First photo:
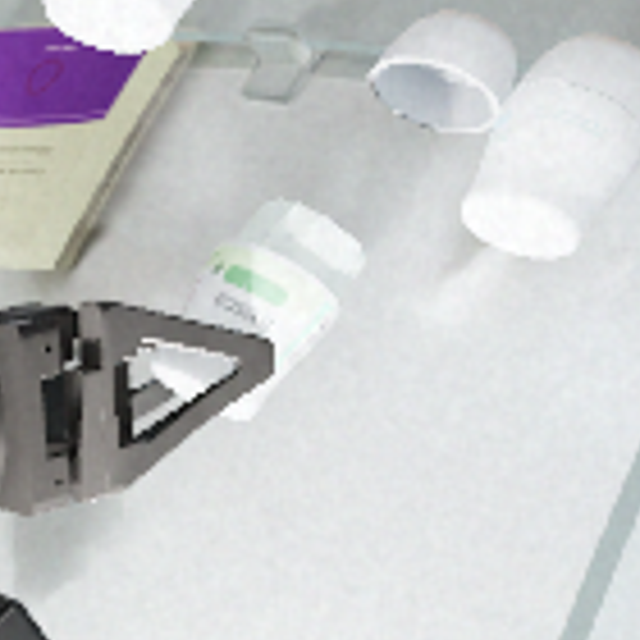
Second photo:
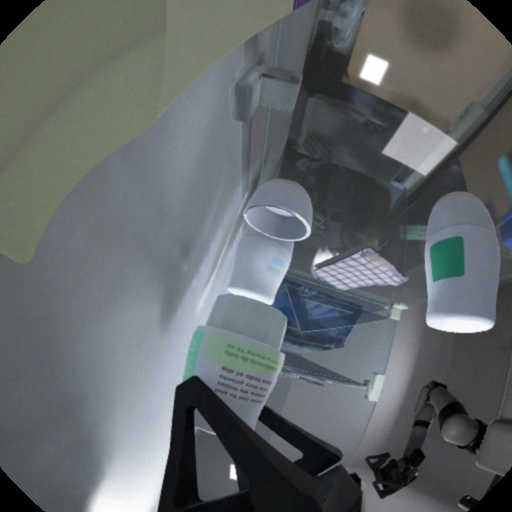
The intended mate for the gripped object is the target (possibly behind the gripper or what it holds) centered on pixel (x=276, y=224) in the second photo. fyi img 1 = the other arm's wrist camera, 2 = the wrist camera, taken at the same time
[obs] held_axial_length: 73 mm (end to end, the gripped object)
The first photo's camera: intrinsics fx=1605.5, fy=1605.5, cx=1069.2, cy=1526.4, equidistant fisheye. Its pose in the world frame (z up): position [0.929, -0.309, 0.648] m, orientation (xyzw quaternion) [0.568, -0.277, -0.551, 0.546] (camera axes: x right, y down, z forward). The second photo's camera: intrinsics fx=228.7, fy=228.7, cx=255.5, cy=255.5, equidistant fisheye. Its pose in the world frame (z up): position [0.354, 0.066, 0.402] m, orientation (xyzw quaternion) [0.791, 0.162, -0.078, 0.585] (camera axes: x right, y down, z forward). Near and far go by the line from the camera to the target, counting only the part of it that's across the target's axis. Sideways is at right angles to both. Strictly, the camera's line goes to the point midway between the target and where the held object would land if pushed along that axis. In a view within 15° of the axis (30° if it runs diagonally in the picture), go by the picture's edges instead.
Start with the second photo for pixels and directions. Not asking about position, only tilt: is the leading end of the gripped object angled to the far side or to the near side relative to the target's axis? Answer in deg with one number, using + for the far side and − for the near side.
12
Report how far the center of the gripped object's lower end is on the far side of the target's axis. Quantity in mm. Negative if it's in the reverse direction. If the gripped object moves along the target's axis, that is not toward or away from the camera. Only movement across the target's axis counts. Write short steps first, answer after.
The second photo: leading end at (251, 310), target at (276, 224)
The first photo: leading end at (314, 232), target at (433, 97)
Let g be the gap along the axis, d the offset away from the second photo's camera, and s the offset to the right in the second photo
s ≈ 2.4 mm
In the second photo it looks 54.0 mm out along the axis: 0.89 g + 0.45 d = 54.0
In the first photo it looks -15.1 mm across the axis (right is positive): 0.88 d - 0.48 s = -15.1
Solving: g = 68.7 mm, d = -15.8 mm
Final answer: -15.8
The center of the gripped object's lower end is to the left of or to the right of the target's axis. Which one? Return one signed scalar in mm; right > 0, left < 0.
2.4
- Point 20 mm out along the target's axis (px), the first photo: (410, 137)
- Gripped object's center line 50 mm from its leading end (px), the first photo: (234, 341)
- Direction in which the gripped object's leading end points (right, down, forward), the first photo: [0.51, -0.84, -0.16]
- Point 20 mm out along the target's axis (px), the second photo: (268, 247)
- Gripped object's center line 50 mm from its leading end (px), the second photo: (224, 388)
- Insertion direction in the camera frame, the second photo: [0.31, -0.90, 0.30]
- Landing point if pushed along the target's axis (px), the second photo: (282, 216)
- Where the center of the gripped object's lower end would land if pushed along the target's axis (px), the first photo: (394, 89)
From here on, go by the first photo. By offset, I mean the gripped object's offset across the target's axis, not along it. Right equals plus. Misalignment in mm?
-15.0 mm
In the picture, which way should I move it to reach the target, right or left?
right
